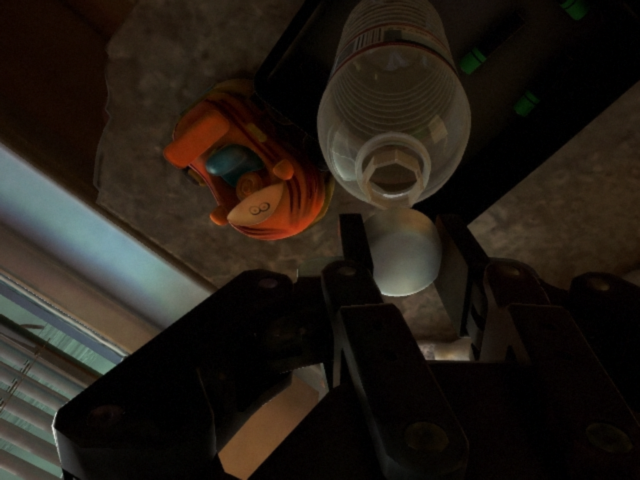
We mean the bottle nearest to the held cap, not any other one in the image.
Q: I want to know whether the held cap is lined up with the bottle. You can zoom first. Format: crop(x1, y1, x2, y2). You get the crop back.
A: crop(290, 160, 480, 350)
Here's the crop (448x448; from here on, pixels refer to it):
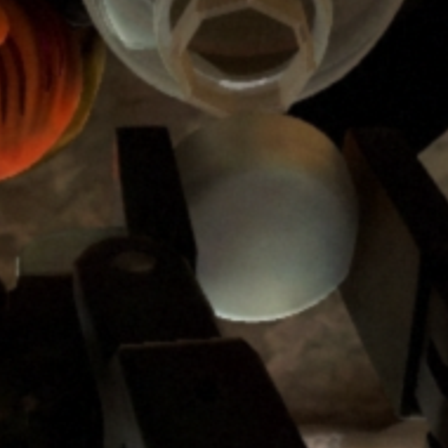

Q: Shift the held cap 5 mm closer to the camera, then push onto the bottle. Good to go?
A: No. Tilt the held cap's tail end 8° left and 3° farther from the camera, pivoting on its leading end. Then make that move, and slide it straight on.
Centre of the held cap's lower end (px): (250, 199)
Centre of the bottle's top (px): (242, 63)
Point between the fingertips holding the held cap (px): (248, 194)
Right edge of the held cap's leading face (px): (350, 191)
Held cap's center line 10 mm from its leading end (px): (261, 241)
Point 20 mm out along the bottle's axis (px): (242, 135)
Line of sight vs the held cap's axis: 33°
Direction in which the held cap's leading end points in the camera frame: [-0.02, -0.52, 0.85]
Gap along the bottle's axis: 28 mm
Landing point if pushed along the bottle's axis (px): (248, 93)
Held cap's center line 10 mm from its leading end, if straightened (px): (250, 244)
